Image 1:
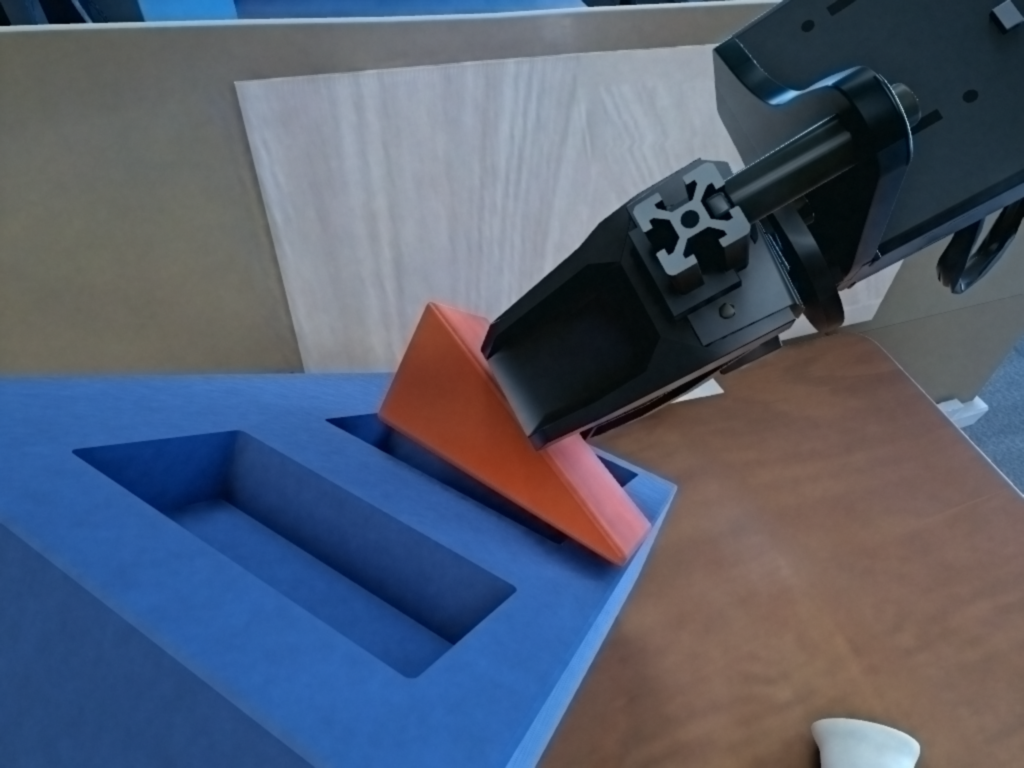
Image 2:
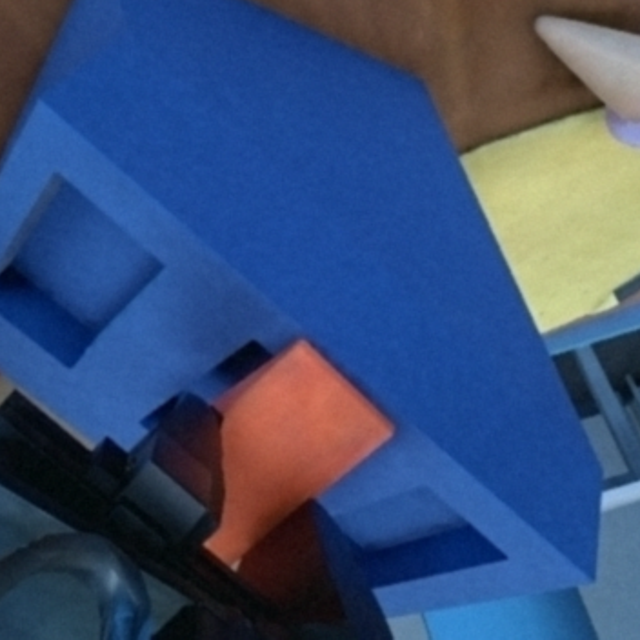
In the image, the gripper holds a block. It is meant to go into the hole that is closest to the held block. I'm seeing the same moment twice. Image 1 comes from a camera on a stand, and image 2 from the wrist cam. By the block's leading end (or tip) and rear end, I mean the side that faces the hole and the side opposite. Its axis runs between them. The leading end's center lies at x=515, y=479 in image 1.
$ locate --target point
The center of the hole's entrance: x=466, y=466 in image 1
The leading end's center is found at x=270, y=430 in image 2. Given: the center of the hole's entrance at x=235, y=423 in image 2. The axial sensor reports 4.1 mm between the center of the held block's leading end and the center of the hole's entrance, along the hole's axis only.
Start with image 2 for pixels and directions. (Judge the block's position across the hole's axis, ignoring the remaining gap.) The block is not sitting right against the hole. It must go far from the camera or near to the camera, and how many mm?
Far from the camera, by 10.7 mm.
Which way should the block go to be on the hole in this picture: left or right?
left
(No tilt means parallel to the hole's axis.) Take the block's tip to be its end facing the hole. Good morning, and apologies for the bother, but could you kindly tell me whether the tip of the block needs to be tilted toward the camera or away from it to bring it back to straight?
Toward
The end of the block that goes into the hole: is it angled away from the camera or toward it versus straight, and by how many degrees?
Away from the camera, 5°
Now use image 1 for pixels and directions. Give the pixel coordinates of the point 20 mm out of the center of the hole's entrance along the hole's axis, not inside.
x=496, y=385
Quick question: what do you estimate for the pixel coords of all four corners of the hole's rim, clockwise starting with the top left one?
x=322, y=419, x=397, y=410, x=599, y=511, x=562, y=546
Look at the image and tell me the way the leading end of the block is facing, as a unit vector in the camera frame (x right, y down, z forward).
[-0.43, 0.89, 0.15]
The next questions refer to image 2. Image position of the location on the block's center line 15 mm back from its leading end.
x=246, y=477
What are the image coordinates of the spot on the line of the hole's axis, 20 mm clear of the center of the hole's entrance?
x=200, y=487
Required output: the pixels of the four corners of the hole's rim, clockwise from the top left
x=137, y=422, x=253, y=338, x=353, y=424, x=220, y=487
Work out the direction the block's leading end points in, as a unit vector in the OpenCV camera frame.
[0.35, -0.58, 0.73]
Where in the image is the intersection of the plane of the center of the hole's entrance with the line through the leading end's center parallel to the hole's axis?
x=277, y=417
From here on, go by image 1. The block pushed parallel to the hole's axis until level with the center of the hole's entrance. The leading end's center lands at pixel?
x=508, y=496
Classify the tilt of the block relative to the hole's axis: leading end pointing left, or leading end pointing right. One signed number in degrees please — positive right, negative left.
-5
